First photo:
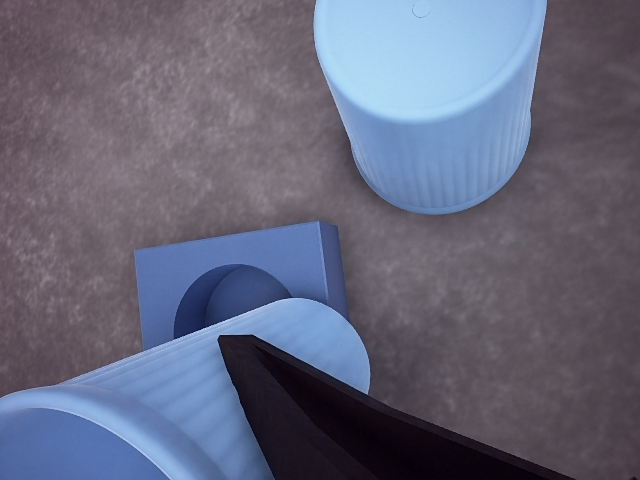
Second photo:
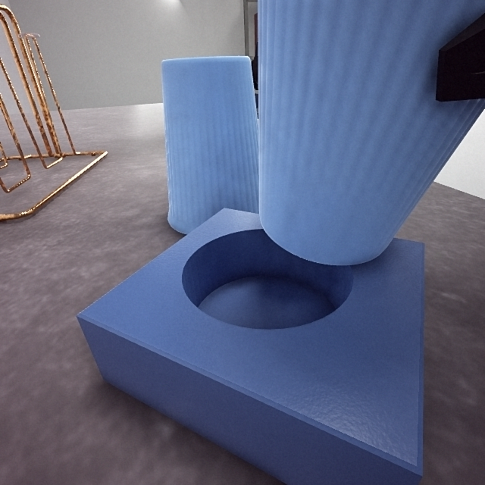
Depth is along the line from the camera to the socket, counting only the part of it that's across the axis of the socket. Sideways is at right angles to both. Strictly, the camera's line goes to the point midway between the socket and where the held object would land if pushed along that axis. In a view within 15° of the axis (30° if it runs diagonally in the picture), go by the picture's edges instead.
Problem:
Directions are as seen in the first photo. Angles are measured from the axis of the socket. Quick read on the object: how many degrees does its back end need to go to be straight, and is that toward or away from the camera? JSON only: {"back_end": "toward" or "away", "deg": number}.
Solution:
{"back_end": "toward", "deg": 10}
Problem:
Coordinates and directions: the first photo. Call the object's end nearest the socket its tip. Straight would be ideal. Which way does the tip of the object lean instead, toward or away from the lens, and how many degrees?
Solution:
Toward the lens, 10°
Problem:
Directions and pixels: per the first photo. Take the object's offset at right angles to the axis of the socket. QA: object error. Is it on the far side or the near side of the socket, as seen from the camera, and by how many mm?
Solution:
Near side, 26.2 mm
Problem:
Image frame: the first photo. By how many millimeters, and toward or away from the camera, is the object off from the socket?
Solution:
26.2 mm toward the camera.
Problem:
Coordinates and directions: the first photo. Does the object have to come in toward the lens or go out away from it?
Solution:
out
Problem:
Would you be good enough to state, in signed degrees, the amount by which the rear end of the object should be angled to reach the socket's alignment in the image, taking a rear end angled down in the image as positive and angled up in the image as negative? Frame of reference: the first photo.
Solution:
-8°
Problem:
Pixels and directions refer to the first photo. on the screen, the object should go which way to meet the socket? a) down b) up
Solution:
b
